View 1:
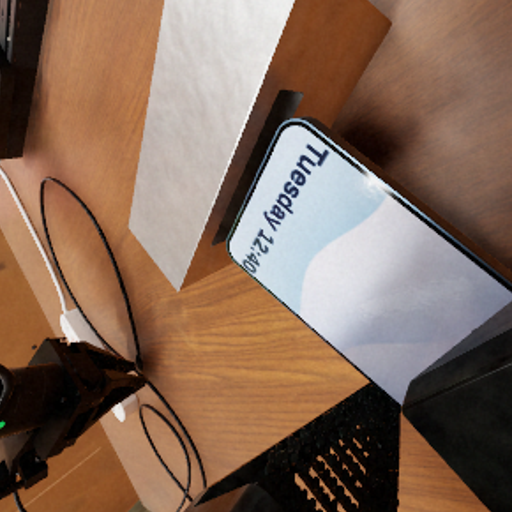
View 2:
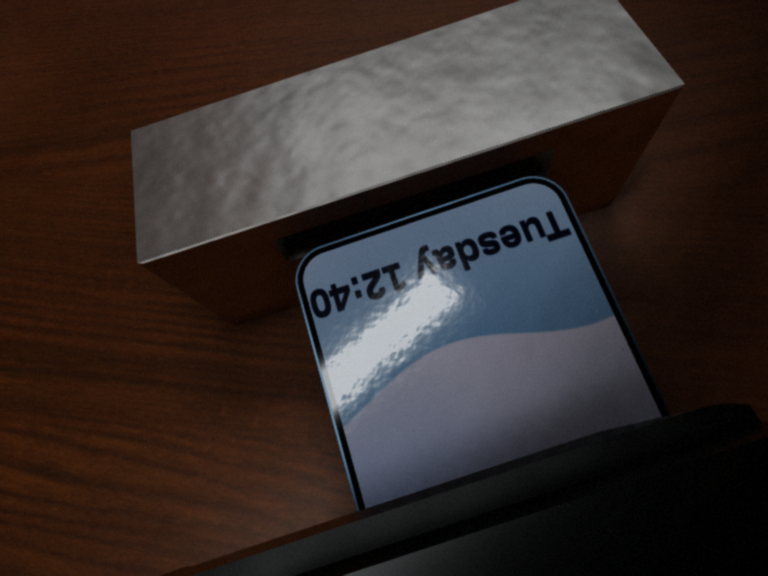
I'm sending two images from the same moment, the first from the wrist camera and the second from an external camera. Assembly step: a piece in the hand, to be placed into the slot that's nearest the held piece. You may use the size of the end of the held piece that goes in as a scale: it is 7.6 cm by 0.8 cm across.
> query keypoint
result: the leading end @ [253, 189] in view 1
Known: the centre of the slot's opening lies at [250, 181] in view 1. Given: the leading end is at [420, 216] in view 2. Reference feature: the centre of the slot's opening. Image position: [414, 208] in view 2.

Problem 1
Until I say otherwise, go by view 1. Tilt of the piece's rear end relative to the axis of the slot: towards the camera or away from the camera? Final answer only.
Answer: away
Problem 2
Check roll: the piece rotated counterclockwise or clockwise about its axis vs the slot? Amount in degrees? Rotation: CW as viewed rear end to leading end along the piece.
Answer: 0 degrees
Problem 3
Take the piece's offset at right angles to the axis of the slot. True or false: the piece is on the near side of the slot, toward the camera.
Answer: True
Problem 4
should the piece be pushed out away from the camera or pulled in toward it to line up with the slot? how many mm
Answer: pushed out away from the camera, 1.9 mm
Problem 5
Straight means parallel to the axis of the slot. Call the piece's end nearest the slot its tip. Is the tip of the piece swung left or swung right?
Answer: It's swung left.
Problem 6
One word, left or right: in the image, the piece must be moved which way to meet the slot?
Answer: right
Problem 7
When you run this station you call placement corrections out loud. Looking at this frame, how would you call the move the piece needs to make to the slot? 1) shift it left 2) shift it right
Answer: 2
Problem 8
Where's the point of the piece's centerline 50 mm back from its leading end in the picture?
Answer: [350, 270]
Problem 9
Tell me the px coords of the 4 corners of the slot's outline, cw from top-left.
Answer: [279, 88], [304, 92], [232, 237], [209, 247]
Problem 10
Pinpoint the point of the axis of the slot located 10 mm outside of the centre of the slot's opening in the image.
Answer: [265, 198]
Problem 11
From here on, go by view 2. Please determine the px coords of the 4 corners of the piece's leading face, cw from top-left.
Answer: [302, 250], [538, 171], [531, 184], [310, 259]
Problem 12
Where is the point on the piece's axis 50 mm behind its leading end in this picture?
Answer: [484, 393]
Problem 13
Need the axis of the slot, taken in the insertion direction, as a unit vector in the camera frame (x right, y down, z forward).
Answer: [-0.27, -0.87, 0.40]
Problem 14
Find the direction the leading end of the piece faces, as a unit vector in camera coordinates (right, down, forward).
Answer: [-0.30, -0.92, 0.26]
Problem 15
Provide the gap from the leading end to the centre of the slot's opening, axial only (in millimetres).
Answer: 4.5 mm
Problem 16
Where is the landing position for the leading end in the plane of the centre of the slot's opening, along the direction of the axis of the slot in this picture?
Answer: [415, 203]
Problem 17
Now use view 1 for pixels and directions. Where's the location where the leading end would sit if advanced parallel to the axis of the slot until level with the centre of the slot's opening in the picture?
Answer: [246, 181]
